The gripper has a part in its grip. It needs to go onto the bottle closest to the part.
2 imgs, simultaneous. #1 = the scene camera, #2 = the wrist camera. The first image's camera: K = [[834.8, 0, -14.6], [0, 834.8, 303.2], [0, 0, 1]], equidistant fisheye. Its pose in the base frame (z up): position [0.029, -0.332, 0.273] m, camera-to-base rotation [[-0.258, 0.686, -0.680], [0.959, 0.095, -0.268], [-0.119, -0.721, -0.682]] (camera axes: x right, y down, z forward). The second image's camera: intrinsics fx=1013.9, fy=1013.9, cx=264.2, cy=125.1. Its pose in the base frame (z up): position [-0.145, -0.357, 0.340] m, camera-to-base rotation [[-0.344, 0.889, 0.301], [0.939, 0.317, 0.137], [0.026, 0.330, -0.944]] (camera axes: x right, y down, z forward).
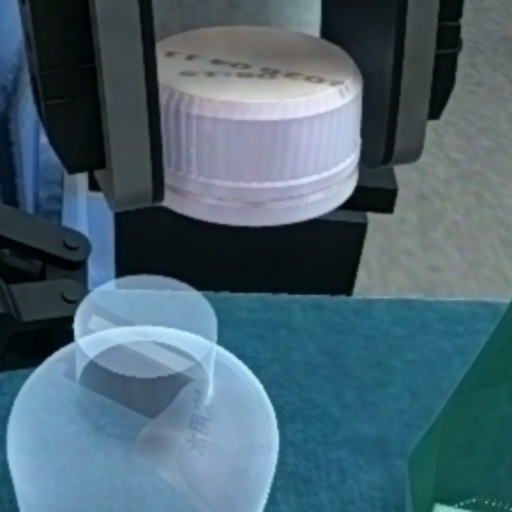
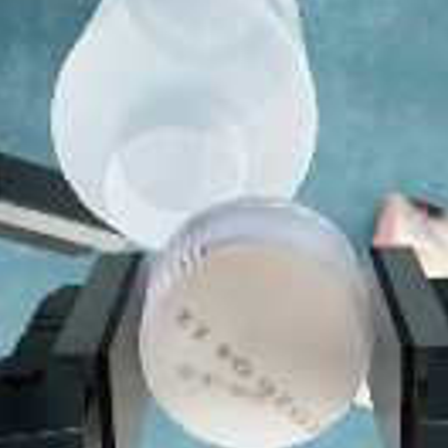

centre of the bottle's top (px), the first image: [145, 322]
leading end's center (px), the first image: [246, 167]
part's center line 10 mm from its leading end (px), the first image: [247, 105]
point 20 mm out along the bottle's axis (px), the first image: [146, 232]
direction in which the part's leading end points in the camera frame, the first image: [0.14, 0.80, 0.59]
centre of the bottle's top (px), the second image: [174, 191]
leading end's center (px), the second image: [256, 299]
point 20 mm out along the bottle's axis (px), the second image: [166, 240]
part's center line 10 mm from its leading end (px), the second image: [257, 325]
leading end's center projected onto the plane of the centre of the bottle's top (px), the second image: [253, 210]
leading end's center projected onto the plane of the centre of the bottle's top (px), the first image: [230, 326]
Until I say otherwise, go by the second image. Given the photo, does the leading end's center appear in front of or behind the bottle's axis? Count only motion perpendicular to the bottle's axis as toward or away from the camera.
behind
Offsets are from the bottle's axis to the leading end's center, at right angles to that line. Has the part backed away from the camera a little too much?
Yes
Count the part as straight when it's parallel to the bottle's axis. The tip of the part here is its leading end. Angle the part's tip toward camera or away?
toward
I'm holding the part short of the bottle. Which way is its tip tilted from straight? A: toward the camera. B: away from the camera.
B
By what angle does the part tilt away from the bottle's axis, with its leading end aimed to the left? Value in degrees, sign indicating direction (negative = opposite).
-1.3
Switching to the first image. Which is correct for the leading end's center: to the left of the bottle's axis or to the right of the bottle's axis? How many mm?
14.8 mm right
